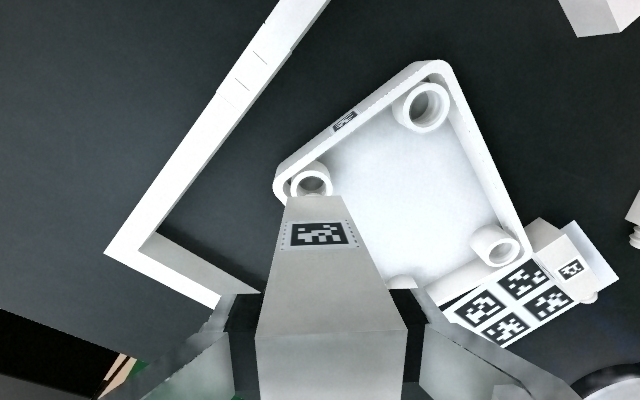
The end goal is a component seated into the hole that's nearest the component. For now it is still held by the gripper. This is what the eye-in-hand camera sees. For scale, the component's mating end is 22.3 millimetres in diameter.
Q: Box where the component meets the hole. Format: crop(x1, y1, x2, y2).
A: crop(210, 140, 410, 340)
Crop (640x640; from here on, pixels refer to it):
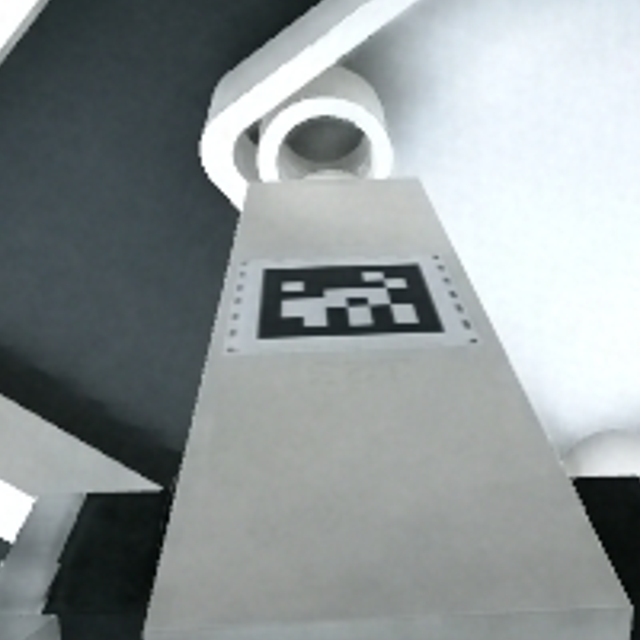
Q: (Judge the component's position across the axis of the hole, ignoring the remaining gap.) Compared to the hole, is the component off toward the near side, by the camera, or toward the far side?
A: Toward the near side, 1.8 mm.
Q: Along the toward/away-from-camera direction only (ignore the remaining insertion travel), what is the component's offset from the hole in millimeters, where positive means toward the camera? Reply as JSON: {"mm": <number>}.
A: {"mm": 1.8}
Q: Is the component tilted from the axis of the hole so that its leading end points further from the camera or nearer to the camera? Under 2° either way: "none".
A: further
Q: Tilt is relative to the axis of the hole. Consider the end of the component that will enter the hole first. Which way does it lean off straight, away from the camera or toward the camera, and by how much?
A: Away from the camera, 9.9°
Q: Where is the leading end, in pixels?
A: [330, 214]
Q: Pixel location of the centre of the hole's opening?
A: [326, 162]
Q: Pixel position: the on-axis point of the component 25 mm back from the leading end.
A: [335, 257]
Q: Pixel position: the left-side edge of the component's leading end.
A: [282, 218]
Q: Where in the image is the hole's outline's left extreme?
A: [276, 166]
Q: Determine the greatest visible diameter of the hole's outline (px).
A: 100 px
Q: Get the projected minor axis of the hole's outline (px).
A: 91 px
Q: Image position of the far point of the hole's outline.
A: [329, 207]
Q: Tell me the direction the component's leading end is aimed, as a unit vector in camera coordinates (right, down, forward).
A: [-0.06, -0.28, 0.96]
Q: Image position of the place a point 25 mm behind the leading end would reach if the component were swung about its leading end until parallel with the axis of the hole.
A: [335, 279]
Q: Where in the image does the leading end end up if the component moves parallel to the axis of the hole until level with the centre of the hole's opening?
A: [326, 156]
